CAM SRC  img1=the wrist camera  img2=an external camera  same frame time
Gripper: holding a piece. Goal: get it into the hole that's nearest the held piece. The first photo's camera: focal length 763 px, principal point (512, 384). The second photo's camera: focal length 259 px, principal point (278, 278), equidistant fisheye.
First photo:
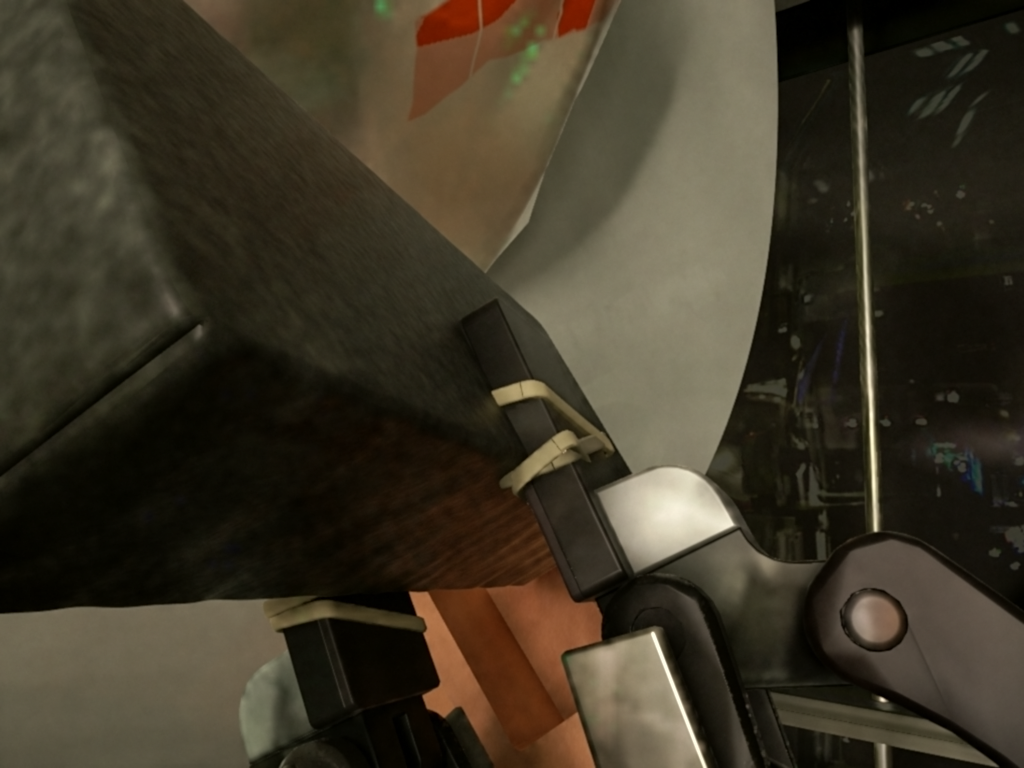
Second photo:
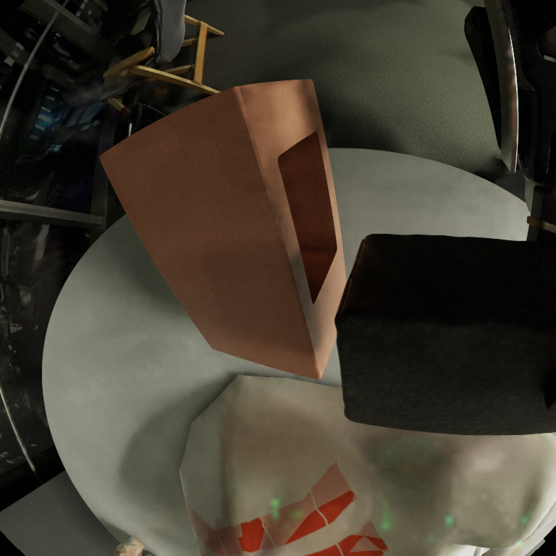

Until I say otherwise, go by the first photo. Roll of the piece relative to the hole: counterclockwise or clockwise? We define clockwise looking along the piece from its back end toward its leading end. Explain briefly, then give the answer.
Across its leading end, its midline runs from (476, 488) to (595, 411)
Matched to the hole, that would run from (479, 494) to (592, 405)
So it's rolled about 6° clockwise
Answer: clockwise

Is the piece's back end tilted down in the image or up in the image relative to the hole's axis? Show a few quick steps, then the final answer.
Leading end at (535, 450)
50 mm back along its center line: (430, 405)
If it were straight, that would be at (431, 391)
The difference has a component of 14.1 px down in the image
At about 6.31 px/mm, that's 14.1 / 6.31 = 2.2 mm
Its back end leans asin(2.2 / 50) = 3° that way, so its leading end points up in the image
Answer: down

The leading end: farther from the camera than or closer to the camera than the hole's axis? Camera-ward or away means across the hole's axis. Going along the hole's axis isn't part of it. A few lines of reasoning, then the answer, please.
The first photo: leading end at (535, 450), hole at (515, 611)
The second photo: leading end at (353, 335), hole at (316, 216)
Let g be the gap along the axis, d the offset away from the first photo's camera, and s the offset downward in the first photo
s ≈ -35.0 mm
In the first photo it looks -4.3 mm out along the axis: 0.35 g + 0.9 d + 0.26 s = -4.3
In the second photo it looks 11.0 mm out along the axis: 0.94 g + 0.32 d + 0.12 s = 11.0
Solving: g = 16.5 mm, d = -1.1 mm
Answer: closer

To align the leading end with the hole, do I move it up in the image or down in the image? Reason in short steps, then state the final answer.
Leading end at (535, 450), hole at (515, 611)
Gap along the axis ≈ 16.6 mm
Pushed straight in, it lands at (558, 463)
Its miss has a component of 153.4 px up in the image
Scale that way ≈ 4.38 px/mm
Offset = 153.4 / 4.38 = 35.0 mm
Answer: down

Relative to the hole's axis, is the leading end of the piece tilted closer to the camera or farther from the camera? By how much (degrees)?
0°

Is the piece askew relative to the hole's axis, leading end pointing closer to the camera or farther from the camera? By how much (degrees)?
0°

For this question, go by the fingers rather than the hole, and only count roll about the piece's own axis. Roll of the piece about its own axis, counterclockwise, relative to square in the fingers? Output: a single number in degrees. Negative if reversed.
4

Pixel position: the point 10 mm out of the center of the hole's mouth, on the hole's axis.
(499, 611)

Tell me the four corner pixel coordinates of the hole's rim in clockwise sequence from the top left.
(410, 561), (514, 481), (637, 669), (517, 754)

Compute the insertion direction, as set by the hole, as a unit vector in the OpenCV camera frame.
[0.35, 0.27, 0.90]

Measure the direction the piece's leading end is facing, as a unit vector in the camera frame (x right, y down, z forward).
[0.36, 0.22, 0.91]

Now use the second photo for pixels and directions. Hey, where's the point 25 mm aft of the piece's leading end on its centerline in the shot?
(441, 344)

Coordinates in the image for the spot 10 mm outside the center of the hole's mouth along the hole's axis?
(346, 216)

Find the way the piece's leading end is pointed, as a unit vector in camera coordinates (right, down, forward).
[-0.88, -0.05, 0.47]

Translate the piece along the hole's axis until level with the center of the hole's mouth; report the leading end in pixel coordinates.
(299, 326)

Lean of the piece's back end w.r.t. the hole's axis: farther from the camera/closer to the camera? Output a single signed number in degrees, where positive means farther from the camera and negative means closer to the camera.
0

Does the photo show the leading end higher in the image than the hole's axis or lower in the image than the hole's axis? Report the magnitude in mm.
34.5 mm lower

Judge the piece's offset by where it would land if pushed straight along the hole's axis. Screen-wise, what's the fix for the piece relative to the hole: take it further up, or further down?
Take it further up on the screen.
